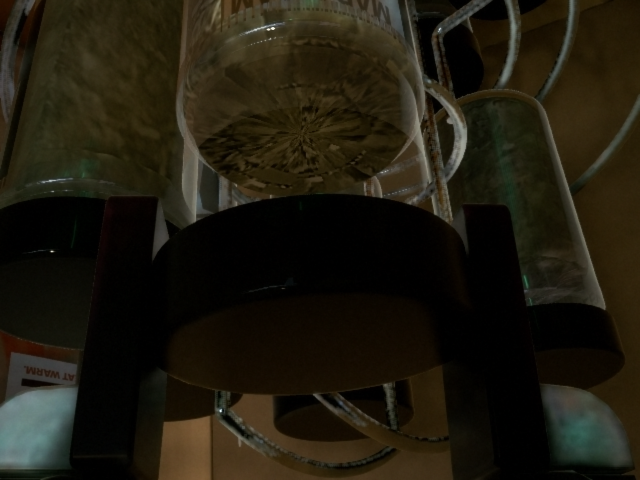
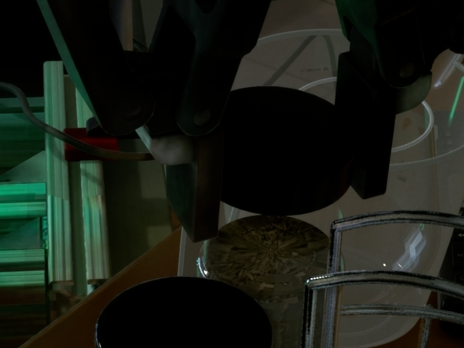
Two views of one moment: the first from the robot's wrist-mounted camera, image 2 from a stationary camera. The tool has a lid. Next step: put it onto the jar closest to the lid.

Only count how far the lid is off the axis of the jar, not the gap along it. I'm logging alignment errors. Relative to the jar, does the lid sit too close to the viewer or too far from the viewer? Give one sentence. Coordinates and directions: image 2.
It sits too far from the viewer.
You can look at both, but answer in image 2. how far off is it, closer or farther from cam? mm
farther, 1.6 mm
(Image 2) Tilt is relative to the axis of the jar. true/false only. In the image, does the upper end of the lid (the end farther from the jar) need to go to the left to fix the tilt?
true
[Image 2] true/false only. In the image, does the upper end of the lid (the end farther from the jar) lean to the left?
false
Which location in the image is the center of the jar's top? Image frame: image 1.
x=302, y=134
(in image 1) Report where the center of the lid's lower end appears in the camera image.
x=309, y=272
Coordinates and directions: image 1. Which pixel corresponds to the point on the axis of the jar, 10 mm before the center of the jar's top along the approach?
x=305, y=181
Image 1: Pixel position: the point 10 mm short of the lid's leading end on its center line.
x=314, y=337
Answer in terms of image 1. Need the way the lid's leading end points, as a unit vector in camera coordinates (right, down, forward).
[-0.07, -0.89, 0.46]
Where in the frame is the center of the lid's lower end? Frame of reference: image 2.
x=271, y=165
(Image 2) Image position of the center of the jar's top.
x=271, y=251
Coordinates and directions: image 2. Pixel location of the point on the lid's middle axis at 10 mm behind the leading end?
x=275, y=136
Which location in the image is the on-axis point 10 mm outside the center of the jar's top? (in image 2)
x=273, y=223
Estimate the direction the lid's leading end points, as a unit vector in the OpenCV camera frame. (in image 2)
[-0.08, 0.80, 0.60]
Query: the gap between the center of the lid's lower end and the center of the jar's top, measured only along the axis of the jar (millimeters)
28.2 mm
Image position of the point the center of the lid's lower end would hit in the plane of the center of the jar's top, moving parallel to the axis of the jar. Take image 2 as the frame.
x=267, y=247
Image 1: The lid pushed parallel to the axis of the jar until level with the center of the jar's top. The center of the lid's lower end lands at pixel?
x=300, y=126
